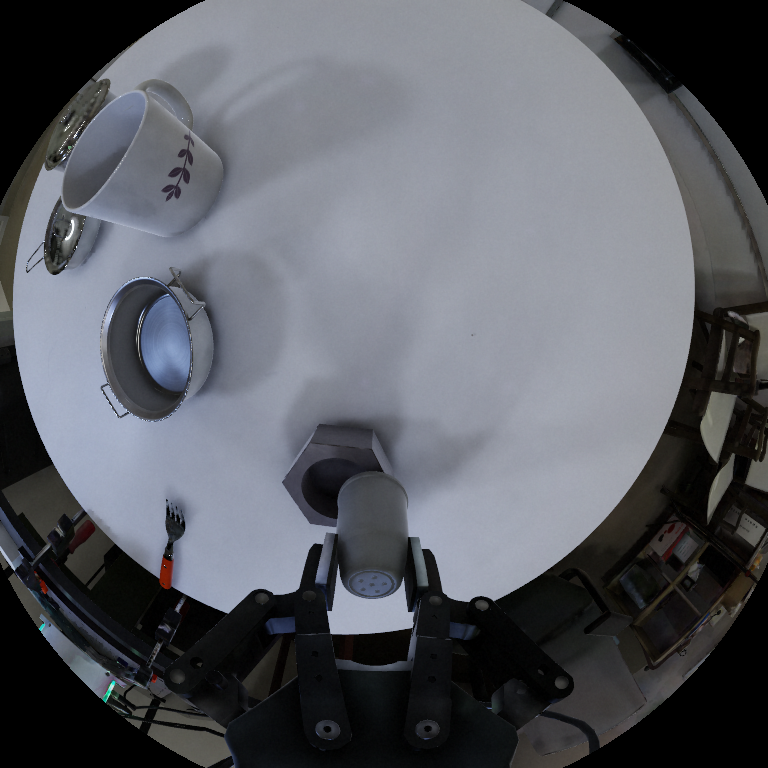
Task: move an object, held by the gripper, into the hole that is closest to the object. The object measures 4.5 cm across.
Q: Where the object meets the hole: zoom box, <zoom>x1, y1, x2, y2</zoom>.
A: <zoom>190, 390, 460, 660</zoom>
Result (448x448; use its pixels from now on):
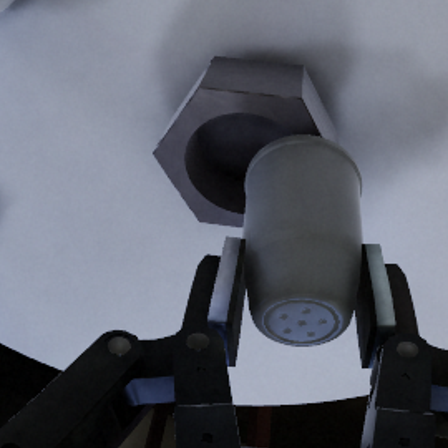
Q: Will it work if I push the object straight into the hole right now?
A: Not yet. Move the object 23 mm to the left. Then push it straight in.
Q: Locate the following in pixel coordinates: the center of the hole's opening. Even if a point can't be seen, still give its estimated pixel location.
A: [245, 167]
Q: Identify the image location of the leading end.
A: [303, 182]
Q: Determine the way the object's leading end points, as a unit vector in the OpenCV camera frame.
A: [-0.02, -0.20, 0.98]
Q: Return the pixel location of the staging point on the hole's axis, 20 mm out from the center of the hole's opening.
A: [239, 197]
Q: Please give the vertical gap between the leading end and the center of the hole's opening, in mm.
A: 4
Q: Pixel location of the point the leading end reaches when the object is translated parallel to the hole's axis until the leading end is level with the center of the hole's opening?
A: [303, 176]
